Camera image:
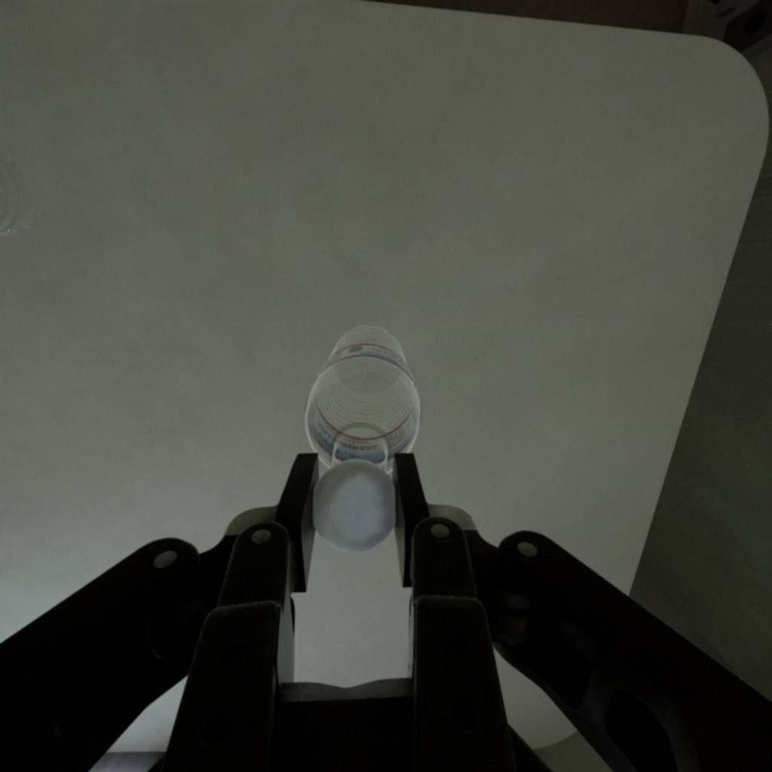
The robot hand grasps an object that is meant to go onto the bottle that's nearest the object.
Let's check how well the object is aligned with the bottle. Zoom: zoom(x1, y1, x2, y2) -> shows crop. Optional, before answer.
zoom(290, 390, 470, 570)
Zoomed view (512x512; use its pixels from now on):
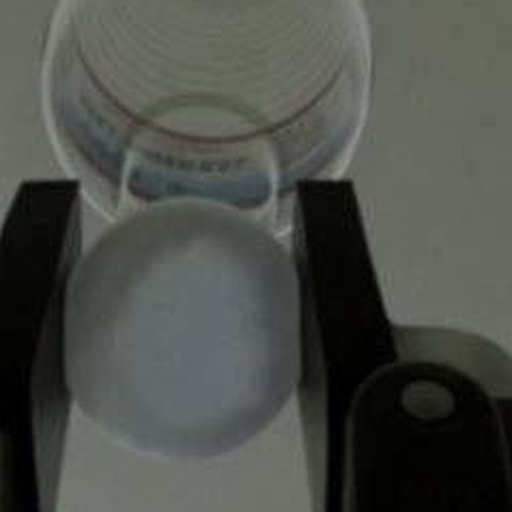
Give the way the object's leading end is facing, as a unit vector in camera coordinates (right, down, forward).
[-0.06, 0.16, 0.99]
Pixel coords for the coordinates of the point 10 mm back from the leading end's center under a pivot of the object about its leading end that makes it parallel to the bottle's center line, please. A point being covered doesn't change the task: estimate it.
(182, 370)
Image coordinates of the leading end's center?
(186, 317)
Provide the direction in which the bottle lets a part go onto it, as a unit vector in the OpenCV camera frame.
[-0.04, -0.30, 0.95]
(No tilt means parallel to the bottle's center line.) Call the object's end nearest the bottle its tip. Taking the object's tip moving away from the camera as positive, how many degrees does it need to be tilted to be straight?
-27°
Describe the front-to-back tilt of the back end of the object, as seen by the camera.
Leaning toward the camera
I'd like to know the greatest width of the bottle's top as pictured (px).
158 px
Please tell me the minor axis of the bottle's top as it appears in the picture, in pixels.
138 px
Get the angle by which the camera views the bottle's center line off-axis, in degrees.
29°
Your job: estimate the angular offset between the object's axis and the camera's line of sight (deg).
8°
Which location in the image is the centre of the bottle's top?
(197, 211)
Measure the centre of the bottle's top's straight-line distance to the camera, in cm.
15.3 cm
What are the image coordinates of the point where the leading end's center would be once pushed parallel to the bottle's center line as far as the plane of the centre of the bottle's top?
(193, 212)
